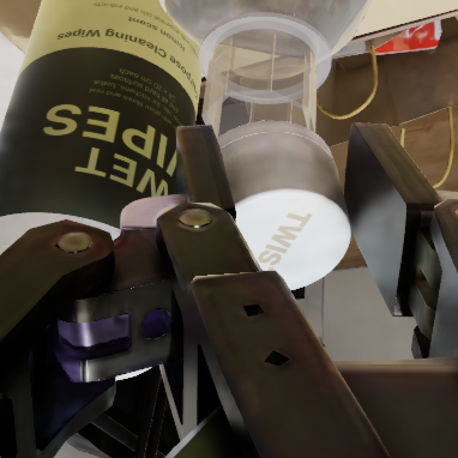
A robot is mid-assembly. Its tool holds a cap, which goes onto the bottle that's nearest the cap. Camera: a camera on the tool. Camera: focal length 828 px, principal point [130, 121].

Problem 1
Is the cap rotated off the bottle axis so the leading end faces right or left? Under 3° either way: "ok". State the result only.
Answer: left

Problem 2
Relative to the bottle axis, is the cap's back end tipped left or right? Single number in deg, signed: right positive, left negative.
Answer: 12.0

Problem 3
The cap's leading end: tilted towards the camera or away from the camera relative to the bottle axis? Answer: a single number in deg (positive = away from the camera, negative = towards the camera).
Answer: 16.4

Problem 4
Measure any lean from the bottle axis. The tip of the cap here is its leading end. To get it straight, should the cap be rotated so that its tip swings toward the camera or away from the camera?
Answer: Toward the camera

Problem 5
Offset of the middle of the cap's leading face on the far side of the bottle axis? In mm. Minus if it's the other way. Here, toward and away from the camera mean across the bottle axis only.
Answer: 1

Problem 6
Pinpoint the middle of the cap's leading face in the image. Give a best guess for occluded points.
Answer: [262, 177]

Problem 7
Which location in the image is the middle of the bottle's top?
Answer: [258, 125]

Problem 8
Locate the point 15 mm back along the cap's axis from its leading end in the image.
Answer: [274, 222]

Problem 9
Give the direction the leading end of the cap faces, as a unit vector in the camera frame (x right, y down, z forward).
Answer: [-0.04, -0.57, 0.82]

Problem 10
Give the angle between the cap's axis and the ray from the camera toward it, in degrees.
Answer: 40.1

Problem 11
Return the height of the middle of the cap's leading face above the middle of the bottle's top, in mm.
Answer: 14

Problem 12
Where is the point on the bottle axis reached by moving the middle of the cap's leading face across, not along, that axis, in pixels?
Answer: [254, 175]

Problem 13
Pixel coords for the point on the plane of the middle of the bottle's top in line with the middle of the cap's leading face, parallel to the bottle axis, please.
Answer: [266, 128]

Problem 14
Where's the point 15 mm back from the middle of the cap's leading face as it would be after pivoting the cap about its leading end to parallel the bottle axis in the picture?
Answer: [257, 234]

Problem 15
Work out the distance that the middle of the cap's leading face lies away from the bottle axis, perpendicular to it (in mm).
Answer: 2
